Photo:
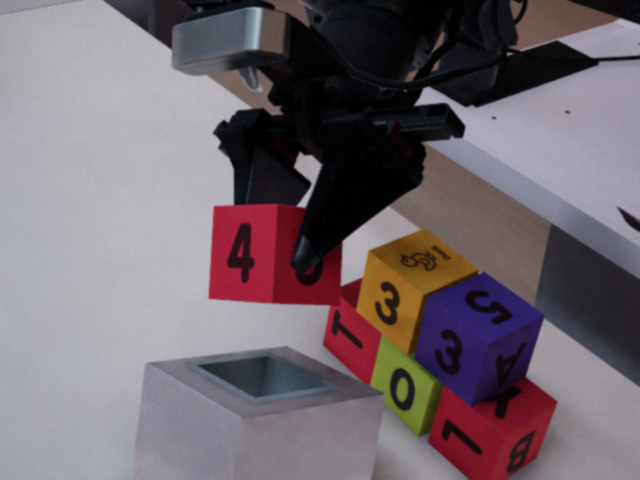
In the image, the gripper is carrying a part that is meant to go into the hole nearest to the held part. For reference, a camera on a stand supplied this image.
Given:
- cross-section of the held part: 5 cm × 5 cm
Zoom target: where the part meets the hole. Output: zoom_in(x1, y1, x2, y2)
zoom_in(120, 180, 390, 450)
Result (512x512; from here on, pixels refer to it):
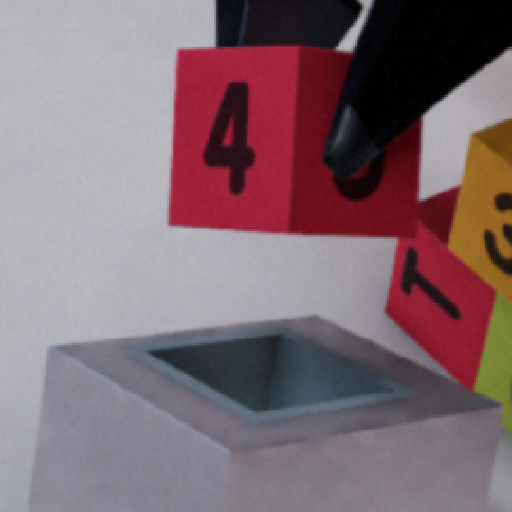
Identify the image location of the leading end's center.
[292, 231]
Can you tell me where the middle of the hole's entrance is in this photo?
[269, 370]
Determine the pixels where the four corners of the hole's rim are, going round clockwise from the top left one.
[144, 351], [280, 334], [394, 390], [256, 412]
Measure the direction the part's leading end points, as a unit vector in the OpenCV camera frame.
[-0.05, 1.00, -0.04]
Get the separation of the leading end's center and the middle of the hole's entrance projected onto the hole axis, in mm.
41.6 mm
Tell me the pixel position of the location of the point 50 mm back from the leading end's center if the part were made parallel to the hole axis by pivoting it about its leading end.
[317, 58]
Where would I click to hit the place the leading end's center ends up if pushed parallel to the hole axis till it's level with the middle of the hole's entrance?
[271, 371]
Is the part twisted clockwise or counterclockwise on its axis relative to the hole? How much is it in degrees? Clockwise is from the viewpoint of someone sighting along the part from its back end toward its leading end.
Counterclockwise, 2°
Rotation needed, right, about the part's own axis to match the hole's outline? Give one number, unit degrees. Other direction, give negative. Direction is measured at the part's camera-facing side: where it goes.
-2
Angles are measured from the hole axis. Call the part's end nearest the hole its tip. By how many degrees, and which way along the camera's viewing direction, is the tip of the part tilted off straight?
13° toward the camera
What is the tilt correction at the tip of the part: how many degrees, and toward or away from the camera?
13° away from the camera
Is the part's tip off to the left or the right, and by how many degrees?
The right, 5°
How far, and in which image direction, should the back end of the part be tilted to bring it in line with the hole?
5° to the right
